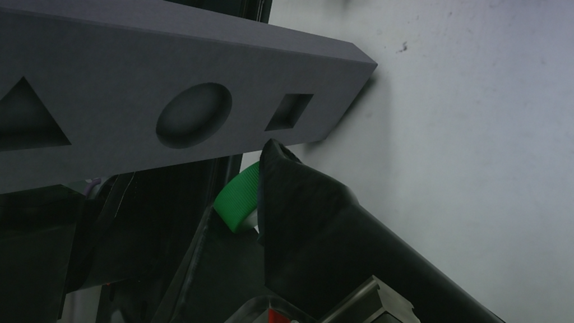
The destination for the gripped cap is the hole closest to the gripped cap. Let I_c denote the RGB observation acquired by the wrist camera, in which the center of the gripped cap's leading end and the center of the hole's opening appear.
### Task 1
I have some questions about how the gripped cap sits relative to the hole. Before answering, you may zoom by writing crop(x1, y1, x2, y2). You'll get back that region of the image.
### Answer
crop(150, 10, 360, 220)
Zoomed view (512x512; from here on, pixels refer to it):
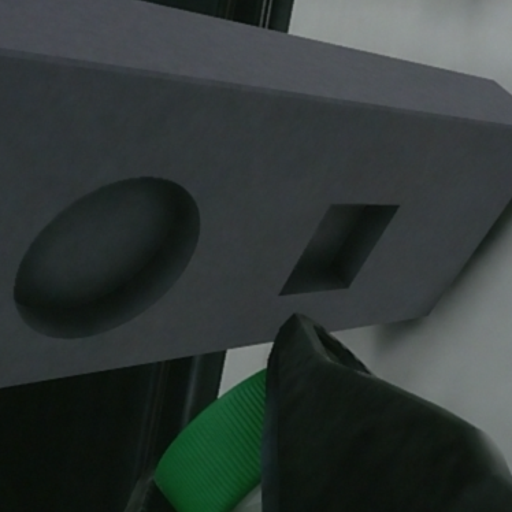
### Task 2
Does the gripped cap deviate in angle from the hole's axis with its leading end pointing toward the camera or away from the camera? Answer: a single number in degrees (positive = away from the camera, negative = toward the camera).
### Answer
-7.4
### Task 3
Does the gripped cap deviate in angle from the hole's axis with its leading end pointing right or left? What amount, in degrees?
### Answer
left, 0.2 degrees
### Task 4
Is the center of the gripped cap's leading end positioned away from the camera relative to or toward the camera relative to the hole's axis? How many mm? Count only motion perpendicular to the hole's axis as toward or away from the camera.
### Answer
away, 4.5 mm
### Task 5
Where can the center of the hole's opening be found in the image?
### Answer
(112, 262)
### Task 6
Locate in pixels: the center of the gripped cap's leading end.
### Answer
(235, 423)
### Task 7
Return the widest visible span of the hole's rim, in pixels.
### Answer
209 px
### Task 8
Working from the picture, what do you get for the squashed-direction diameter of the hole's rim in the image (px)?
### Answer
130 px
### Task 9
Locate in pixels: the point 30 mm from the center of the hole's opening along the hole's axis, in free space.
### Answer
(215, 390)
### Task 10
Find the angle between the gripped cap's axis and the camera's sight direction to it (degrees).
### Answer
73.2 degrees
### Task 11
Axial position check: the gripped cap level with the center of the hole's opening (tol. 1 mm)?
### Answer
no
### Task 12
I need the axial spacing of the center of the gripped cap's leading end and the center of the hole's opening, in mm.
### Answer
34.4 mm
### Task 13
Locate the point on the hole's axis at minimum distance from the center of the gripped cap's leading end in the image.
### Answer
(231, 410)
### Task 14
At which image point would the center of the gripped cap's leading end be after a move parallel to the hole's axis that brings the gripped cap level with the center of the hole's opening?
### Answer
(119, 278)
